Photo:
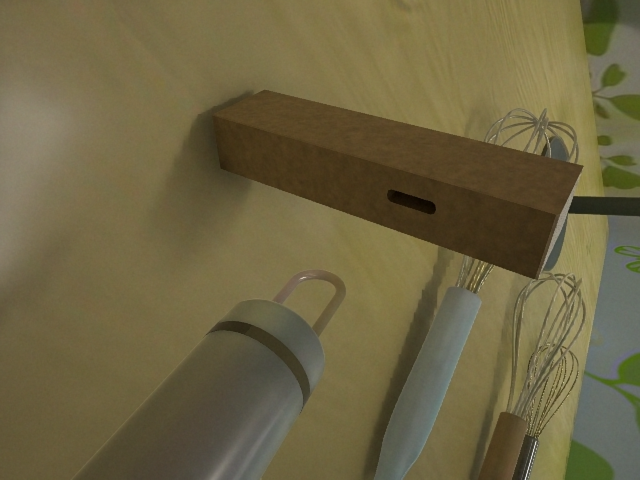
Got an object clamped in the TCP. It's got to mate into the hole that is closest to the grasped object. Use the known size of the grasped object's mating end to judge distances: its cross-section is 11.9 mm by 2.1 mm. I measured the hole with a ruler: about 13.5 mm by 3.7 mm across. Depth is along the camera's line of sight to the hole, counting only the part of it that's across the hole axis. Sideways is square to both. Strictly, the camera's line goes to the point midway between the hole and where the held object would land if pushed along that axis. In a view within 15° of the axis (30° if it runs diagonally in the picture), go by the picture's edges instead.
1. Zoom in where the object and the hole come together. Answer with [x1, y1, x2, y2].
[150, 80, 500, 430]
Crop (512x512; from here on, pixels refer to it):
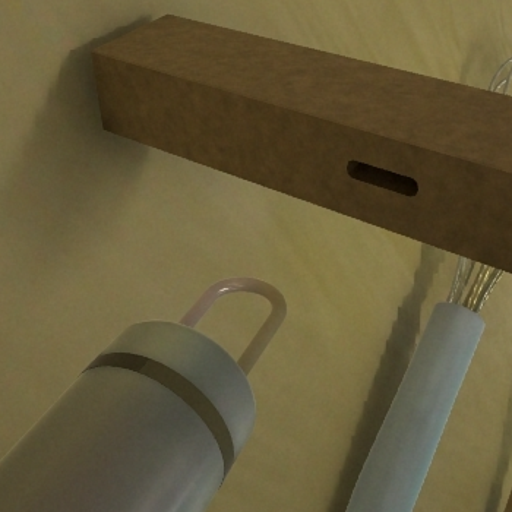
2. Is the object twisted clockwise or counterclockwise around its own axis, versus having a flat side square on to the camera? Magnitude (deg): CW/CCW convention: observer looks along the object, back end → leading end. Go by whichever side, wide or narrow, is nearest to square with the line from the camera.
26.9° counterclockwise
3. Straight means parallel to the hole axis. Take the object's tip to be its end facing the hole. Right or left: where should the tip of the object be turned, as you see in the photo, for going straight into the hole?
right
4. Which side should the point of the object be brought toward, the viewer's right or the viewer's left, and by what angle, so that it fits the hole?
The viewer's right, 5.4°
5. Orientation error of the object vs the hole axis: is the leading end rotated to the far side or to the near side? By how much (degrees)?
7.3° to the far side
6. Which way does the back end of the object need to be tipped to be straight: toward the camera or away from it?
The back end needs to be tipped away from the camera.
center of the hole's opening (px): (381, 178)
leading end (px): (261, 282)
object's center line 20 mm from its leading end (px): (189, 376)
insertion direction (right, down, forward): [0.56, -0.51, 0.66]
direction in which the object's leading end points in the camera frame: [0.43, -0.50, 0.75]
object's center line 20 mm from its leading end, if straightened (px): (169, 374)
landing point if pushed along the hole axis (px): (375, 167)
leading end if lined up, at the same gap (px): (269, 295)
